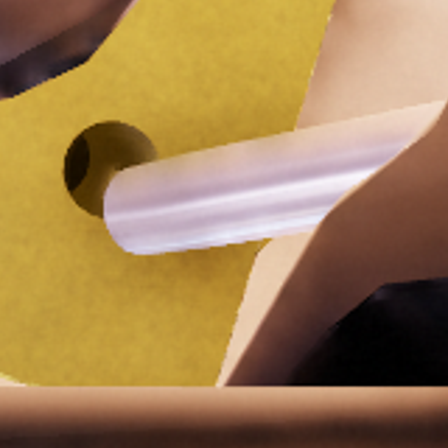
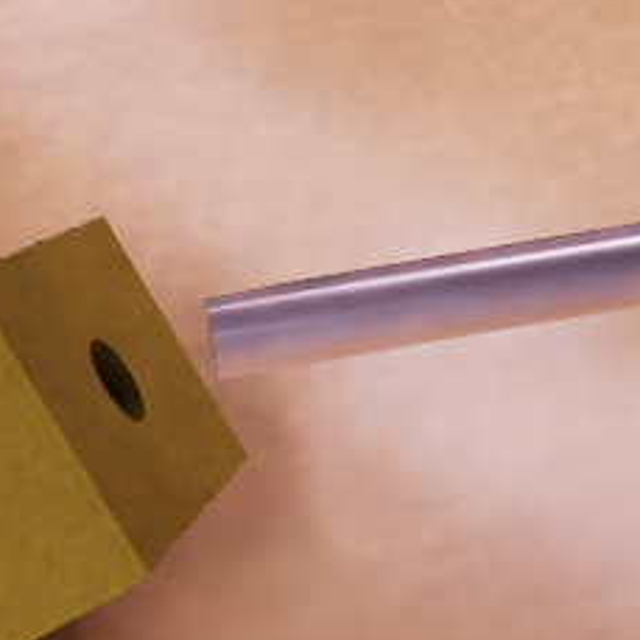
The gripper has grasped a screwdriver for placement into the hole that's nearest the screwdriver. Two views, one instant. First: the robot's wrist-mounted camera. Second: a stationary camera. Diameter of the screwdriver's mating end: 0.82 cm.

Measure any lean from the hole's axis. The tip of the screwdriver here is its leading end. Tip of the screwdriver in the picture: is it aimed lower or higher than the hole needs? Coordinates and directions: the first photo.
lower
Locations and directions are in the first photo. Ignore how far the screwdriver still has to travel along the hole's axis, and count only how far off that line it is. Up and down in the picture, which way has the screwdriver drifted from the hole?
Down
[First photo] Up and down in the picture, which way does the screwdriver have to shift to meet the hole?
Up
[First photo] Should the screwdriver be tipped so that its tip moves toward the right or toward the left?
Its tip should move toward the right.
